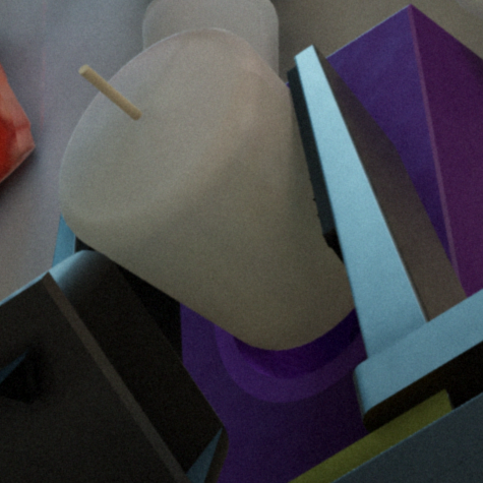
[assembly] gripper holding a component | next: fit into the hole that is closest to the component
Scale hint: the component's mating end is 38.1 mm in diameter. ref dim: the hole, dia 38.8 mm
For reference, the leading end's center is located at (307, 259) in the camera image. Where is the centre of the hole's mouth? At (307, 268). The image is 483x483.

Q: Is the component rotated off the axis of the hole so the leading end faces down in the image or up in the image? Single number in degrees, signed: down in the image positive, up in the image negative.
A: +9

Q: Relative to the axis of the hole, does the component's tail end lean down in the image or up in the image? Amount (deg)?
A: Up, 9°

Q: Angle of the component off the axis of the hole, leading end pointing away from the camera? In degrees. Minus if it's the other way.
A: +1

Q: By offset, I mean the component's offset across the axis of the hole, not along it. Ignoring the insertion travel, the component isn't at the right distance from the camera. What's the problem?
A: It's too close to the camera.

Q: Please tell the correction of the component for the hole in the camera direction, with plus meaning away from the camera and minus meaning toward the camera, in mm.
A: +6.3 mm

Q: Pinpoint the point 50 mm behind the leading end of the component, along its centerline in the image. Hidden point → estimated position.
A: (113, 95)

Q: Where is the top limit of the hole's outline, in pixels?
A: (356, 169)

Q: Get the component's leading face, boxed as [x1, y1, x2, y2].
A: [229, 173, 391, 353]

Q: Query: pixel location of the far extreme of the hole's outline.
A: (247, 235)

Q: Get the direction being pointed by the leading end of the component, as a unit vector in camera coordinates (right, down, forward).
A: [0.58, 0.61, 0.54]

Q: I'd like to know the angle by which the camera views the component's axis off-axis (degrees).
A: 48°

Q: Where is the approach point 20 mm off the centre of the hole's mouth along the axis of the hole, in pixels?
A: (227, 225)

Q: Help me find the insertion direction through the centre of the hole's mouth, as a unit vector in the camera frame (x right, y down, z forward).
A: [0.67, 0.50, 0.56]

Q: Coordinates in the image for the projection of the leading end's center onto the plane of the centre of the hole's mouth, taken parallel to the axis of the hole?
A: (331, 272)

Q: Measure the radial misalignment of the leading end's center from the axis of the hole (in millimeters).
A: 6.4 mm
